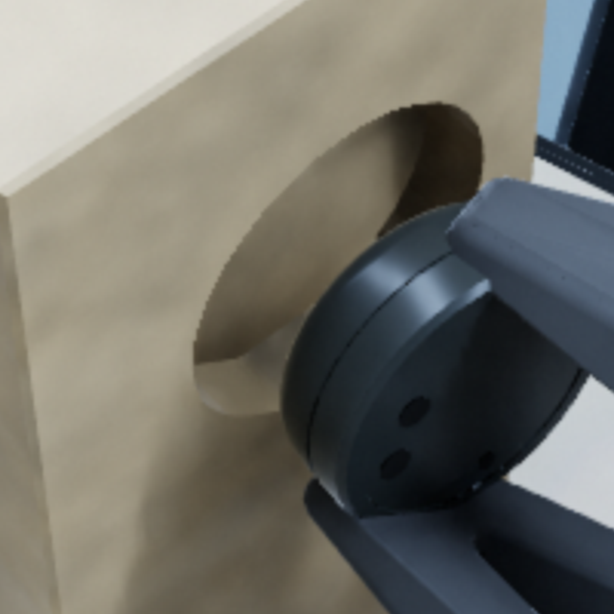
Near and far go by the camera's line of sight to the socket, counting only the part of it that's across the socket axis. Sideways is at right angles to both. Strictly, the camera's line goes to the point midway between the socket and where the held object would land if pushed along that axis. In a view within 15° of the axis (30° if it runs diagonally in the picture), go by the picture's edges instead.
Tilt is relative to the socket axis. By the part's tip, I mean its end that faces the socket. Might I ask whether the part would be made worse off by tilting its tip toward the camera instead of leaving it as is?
No

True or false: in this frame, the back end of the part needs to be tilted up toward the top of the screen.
True

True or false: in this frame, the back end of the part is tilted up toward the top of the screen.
False

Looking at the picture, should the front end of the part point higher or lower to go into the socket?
lower
